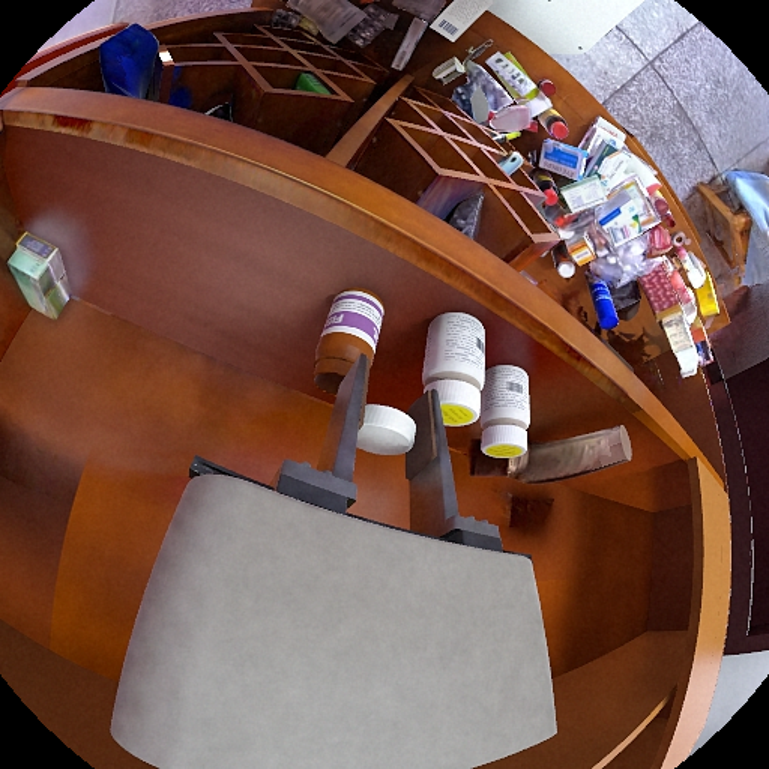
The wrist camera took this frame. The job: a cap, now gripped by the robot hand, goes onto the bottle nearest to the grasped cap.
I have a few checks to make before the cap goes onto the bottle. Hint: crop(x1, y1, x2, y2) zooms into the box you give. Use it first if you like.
crop(320, 260, 560, 500)
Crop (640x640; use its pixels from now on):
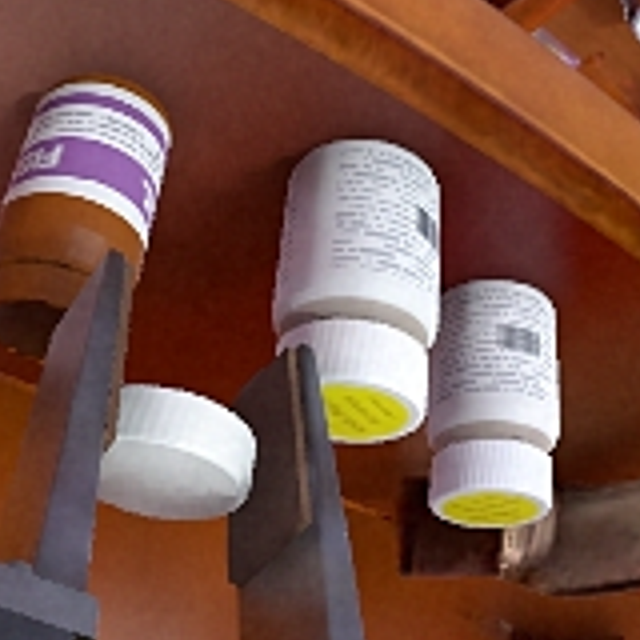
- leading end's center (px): (164, 435)
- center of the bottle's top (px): (43, 333)
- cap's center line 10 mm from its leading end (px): (155, 479)
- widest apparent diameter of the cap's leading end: 184 px
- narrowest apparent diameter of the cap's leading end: 86 px
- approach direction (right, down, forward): [0.17, -0.86, 0.48]
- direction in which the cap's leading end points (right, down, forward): [0.18, -0.81, 0.56]
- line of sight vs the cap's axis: 62°
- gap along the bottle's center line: 25 mm
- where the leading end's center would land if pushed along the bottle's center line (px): (184, 327)
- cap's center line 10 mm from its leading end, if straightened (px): (155, 481)

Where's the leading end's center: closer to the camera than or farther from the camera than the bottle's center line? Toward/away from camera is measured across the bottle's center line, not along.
closer

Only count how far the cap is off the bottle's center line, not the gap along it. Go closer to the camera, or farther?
Farther.

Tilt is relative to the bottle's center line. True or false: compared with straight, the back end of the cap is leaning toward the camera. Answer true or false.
true

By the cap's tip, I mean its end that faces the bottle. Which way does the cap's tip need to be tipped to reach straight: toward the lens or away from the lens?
Toward the lens, by 6°.
